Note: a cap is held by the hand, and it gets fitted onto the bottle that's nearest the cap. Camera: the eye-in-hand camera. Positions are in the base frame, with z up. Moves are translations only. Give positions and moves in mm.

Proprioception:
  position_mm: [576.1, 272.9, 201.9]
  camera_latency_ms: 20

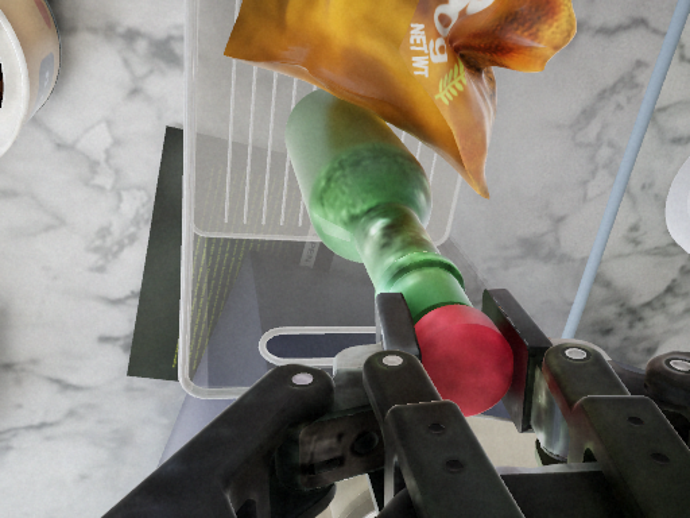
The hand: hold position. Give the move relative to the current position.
[0.0, 0.0, 0.0]

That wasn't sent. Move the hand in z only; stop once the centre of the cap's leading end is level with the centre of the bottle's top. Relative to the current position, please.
[0.0, 0.0, -6.2]
